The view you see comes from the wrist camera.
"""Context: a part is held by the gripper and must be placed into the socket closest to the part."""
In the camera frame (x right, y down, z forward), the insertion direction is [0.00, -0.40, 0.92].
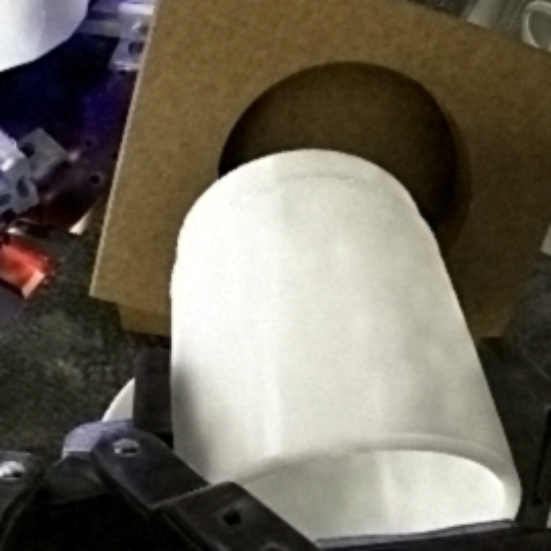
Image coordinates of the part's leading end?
(300, 249)
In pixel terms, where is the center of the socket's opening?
(346, 191)
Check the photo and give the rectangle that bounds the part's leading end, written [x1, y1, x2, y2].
[177, 146, 419, 332]
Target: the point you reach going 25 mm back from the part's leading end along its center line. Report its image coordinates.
(312, 316)
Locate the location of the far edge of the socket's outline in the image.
(377, 302)
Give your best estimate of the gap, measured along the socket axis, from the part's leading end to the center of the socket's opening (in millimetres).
17
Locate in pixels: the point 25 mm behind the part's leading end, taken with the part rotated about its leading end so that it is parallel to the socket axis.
(308, 288)
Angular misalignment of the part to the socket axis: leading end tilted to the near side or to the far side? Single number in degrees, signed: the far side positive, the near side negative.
-19.1
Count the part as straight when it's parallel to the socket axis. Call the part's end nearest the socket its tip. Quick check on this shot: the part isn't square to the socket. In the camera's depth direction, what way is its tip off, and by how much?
Toward the camera, 19.1°
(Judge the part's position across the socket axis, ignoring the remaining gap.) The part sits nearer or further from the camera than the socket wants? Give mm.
Further, 6 mm.
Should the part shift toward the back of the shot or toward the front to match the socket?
Toward the front
